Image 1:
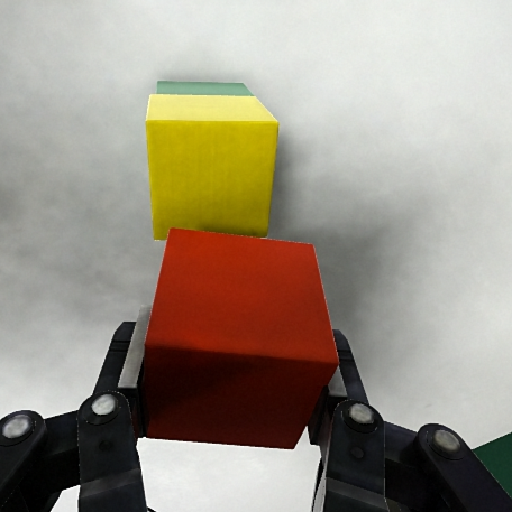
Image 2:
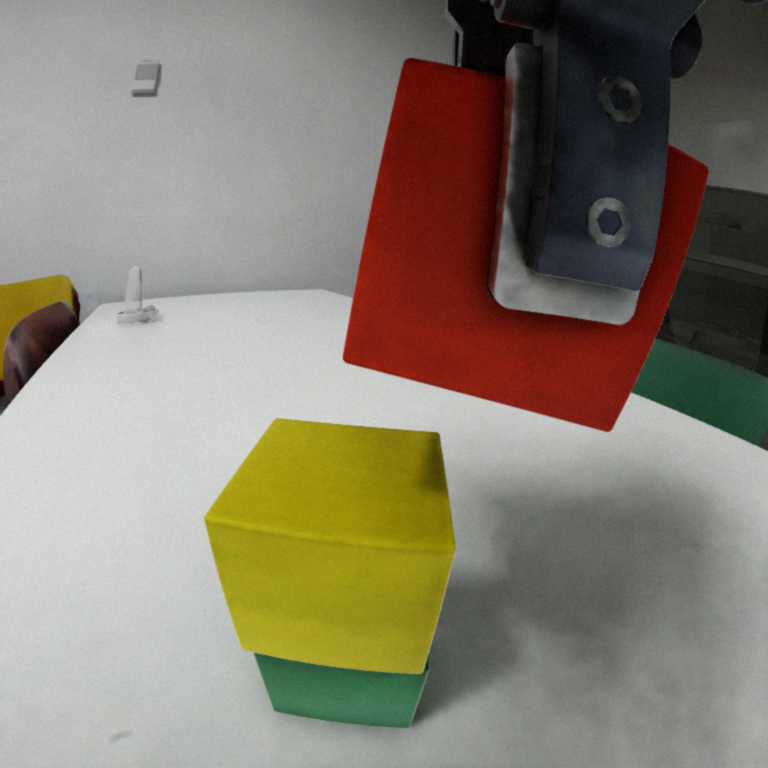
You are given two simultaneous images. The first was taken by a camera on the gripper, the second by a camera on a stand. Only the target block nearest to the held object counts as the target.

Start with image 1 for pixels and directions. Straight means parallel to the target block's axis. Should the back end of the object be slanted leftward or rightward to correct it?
It should be slanted rightward.

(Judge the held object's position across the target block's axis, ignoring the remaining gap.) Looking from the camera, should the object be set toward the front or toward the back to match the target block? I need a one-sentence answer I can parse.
It should be set toward the front.

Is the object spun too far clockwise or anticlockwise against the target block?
clockwise

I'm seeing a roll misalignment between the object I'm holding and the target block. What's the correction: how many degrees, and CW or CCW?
5° CCW

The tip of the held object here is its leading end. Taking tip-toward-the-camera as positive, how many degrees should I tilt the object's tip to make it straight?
-6 degrees

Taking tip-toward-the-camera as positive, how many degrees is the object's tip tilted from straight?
6 degrees

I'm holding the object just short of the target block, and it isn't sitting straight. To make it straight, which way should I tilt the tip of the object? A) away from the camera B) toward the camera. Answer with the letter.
A
